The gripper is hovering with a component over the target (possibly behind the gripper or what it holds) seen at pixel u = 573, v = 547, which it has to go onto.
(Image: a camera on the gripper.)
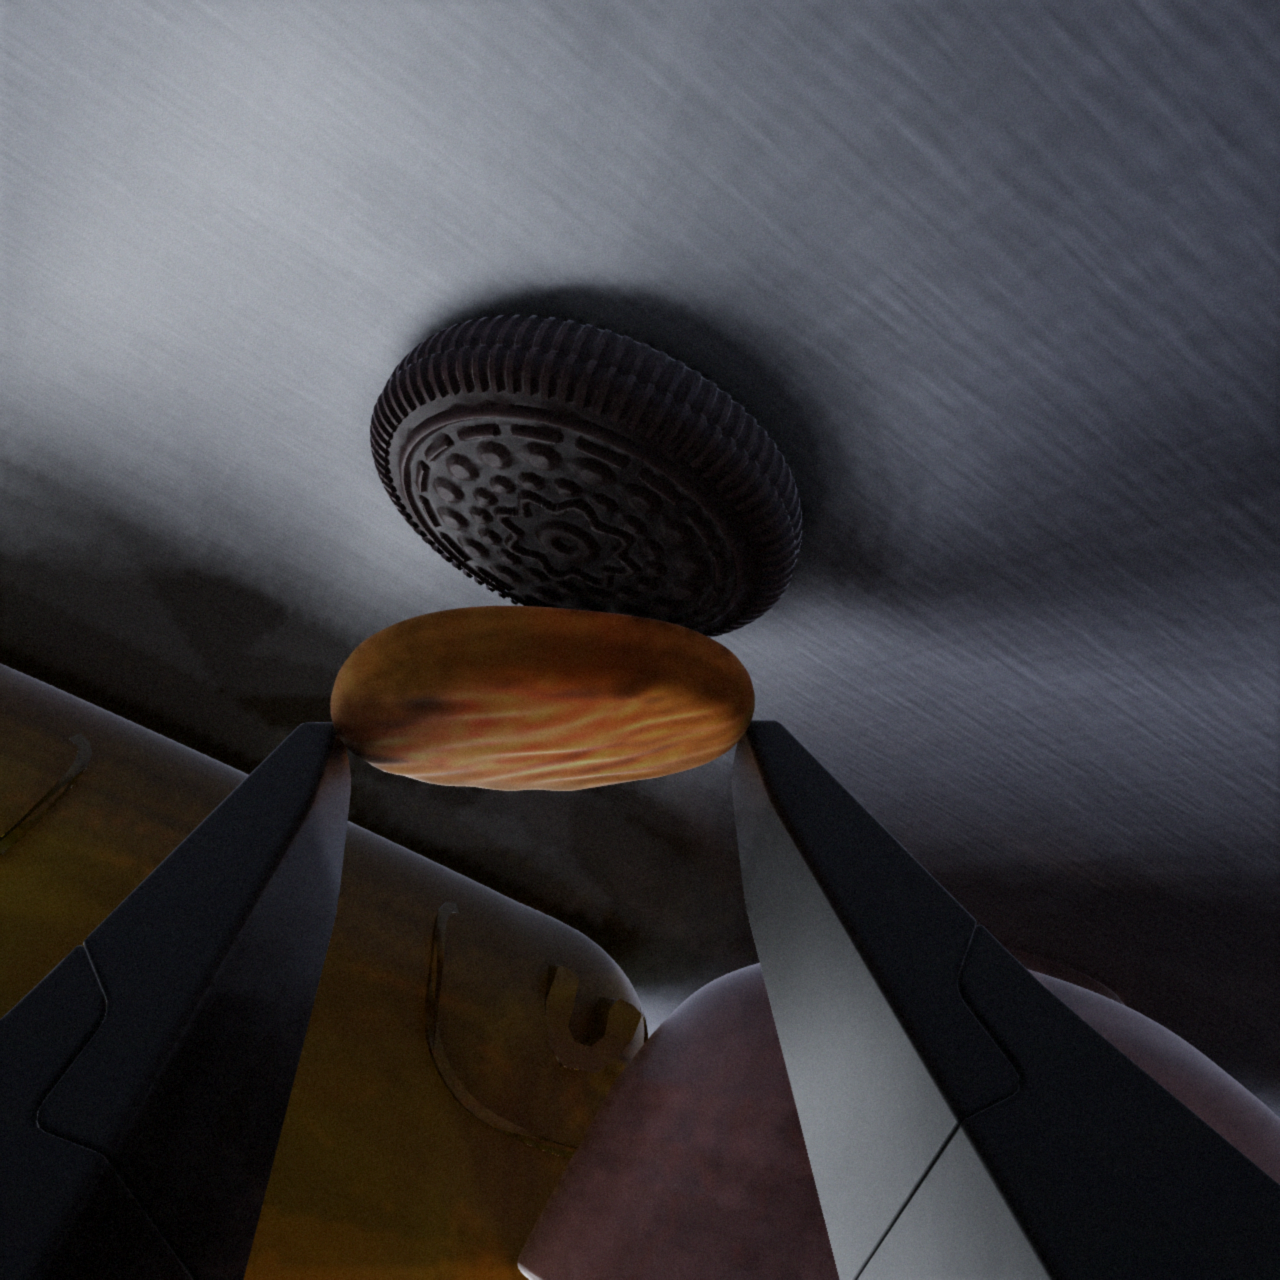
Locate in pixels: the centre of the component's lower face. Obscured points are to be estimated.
[542, 680]
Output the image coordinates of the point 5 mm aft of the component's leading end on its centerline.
[542, 726]
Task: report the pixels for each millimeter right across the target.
10.2
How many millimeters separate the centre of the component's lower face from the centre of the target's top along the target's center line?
9.1 mm
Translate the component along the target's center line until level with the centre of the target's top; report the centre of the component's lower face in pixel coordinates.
[571, 608]
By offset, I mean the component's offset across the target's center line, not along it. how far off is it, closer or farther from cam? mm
farther, 12.4 mm
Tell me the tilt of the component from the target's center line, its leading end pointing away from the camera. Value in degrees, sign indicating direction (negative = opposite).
-1
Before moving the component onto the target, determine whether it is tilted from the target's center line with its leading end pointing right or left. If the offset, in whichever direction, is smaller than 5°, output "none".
left
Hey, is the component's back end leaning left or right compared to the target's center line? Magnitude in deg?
right, 20°
